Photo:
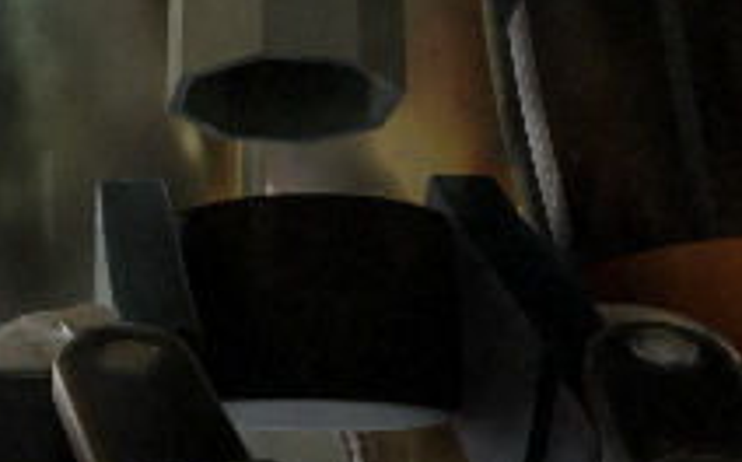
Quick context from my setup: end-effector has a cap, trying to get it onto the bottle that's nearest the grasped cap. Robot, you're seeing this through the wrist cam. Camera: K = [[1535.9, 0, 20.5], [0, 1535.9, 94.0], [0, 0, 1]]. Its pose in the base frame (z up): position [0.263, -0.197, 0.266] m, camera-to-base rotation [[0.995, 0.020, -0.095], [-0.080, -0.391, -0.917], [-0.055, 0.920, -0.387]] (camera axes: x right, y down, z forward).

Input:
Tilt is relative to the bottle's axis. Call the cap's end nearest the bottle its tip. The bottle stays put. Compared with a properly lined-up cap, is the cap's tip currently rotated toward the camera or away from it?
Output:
The tip is rotated 6° toward the camera.

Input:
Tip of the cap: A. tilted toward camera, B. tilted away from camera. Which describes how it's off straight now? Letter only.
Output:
A

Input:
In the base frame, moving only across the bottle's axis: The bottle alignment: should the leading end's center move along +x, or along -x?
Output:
-x

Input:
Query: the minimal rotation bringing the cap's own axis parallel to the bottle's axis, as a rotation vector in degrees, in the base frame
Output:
[-5, -1, 0]

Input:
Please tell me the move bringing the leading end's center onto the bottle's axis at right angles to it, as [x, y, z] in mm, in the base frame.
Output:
[-2.7, 4.2, 0.0]

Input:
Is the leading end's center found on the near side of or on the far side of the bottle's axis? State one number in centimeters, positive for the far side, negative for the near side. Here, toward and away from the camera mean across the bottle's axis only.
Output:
0.44

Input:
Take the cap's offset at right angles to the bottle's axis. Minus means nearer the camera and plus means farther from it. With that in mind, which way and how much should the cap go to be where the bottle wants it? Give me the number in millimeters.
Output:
-4.4 mm

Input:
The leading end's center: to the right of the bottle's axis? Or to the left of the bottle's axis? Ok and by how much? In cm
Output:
Right, 0.23 cm

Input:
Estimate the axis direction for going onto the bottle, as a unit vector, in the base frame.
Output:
[0.00, 0.00, -1.00]

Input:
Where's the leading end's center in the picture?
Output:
(306, 226)

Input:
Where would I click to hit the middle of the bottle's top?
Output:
(282, 103)

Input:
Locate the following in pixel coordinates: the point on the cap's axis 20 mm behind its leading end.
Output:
(310, 417)

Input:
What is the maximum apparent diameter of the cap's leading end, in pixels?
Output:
295 px

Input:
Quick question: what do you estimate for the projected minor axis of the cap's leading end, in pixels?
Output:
64 px

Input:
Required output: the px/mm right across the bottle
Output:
9.5

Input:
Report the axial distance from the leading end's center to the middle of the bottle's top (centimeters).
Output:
1.23 cm

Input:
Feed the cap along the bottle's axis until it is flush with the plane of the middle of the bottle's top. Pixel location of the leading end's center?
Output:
(304, 119)

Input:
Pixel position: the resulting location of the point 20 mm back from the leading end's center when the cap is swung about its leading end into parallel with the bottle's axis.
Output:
(310, 414)

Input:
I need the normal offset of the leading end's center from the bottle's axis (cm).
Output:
0.50 cm
